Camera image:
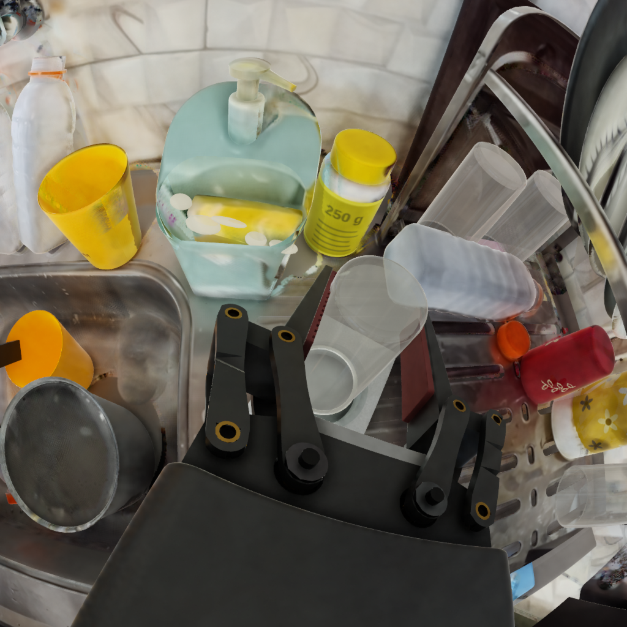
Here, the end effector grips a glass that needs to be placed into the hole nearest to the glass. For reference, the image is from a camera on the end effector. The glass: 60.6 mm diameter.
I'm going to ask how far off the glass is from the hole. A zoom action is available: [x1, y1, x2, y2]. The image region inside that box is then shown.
[240, 260, 430, 450]
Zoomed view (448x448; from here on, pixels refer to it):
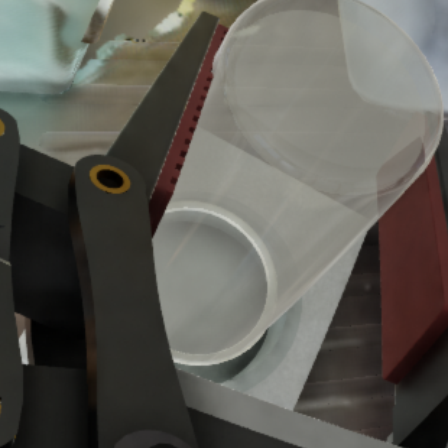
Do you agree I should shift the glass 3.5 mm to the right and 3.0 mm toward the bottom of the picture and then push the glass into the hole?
Not yet. Tilt the glass's tail end 6° toward the bottom of the picture, pivoting on its leading end. Then make that move, and guide it straight in.
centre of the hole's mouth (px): [200, 293]
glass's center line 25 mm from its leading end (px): [211, 257]
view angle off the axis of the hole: 17°
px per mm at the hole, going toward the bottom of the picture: 2.7
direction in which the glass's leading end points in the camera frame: [-0.21, 0.50, 0.84]
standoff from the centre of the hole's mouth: 4.9 mm
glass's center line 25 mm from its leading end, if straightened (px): [210, 265]
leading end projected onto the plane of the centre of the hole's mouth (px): [190, 284]
